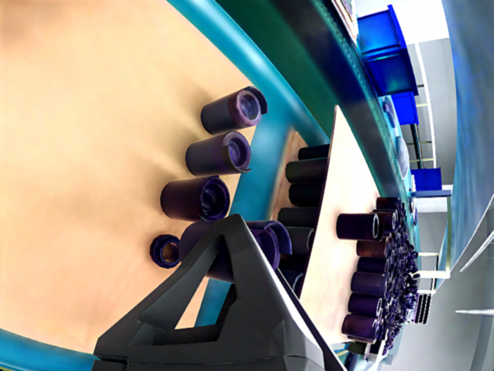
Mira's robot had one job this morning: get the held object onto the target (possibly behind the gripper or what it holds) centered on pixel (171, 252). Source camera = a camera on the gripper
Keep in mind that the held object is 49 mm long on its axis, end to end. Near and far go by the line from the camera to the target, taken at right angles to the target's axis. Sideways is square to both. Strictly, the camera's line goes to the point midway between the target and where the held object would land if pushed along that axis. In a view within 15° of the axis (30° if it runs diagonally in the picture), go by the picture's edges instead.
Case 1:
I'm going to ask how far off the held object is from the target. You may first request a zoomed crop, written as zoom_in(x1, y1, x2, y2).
zoom_in(130, 150, 340, 360)
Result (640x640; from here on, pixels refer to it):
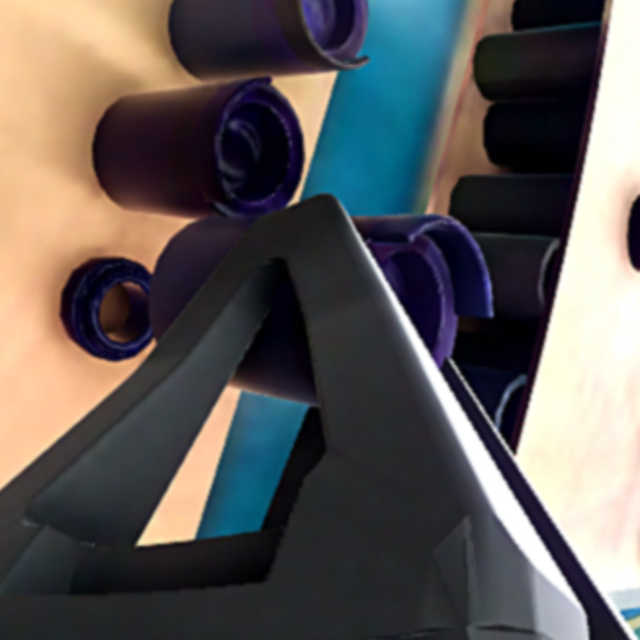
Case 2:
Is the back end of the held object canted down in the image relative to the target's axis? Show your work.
Leading end at (213, 299)
30 mm back along its center line: (337, 312)
If it were straight, that would be at (330, 325)
The difference has a component of 13.9 px up in the image
At about 6.35 px/mm, that's 13.9 / 6.35 = 2.2 mm
Its back end leans asin(2.2 / 30) = 4° that way, so its leading end points down in the image
So: No
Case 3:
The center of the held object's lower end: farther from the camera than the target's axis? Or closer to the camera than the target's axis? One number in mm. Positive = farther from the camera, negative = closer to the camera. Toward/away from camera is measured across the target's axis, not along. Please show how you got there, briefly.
Leading end at (213, 299), target at (126, 313)
Gap along the axis ≈ 41.0 mm
Pushed straight on, it lands at (105, 272)
Its miss has a component of 31.3 px closer to the camera
Scale that way ≈ 3.72 px/mm
Offset = 31.3 / 3.72 = 8.4 mm
So: -8.4
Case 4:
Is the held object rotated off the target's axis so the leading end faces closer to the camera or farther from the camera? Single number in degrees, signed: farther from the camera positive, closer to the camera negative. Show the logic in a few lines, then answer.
If it were straight, the held object would be seen about 38° from end-on
It's seen about 41° from end-on
Its back end leans 41 - 38 = 3° farther from the camera, so its leading end points closer to the camera
So: -3
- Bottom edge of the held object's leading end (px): (196, 380)
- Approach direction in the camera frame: [-0.74, 0.05, 0.67]
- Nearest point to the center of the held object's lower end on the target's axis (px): (236, 347)
